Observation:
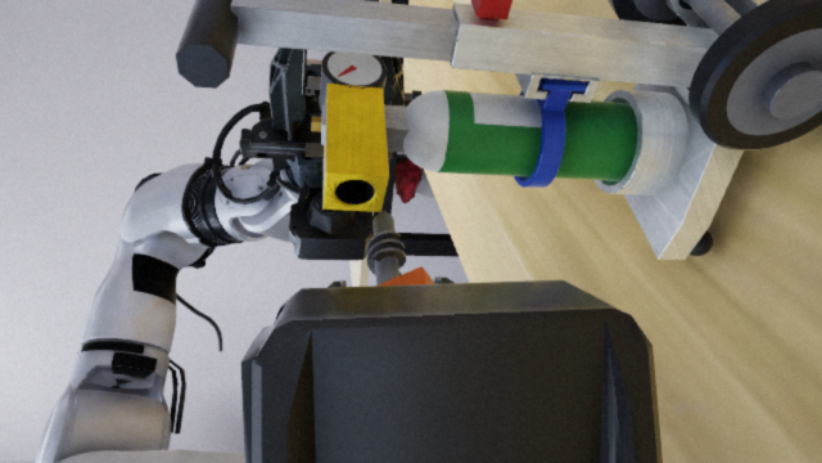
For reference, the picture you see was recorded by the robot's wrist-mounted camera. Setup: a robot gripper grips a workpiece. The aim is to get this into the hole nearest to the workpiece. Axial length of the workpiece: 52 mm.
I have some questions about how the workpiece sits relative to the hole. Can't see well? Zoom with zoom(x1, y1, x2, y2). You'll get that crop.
zoom(260, 140, 440, 320)
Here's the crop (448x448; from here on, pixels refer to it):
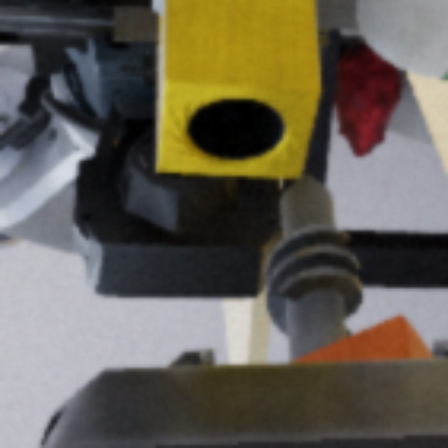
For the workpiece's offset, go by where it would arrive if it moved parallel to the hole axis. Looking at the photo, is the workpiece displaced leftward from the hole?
No
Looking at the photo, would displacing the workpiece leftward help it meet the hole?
Yes
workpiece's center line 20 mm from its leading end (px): [313, 281]
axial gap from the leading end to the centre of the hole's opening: 2.9 mm
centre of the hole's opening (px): [235, 132]
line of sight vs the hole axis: 51°
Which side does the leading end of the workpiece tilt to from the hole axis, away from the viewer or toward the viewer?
away
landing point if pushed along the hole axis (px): [304, 164]
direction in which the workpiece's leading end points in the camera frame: [-0.08, -0.64, 0.76]
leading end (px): [305, 181]
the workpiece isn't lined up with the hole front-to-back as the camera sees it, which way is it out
back, away from the camera
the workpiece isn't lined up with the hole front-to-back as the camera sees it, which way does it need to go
forward, toward the camera
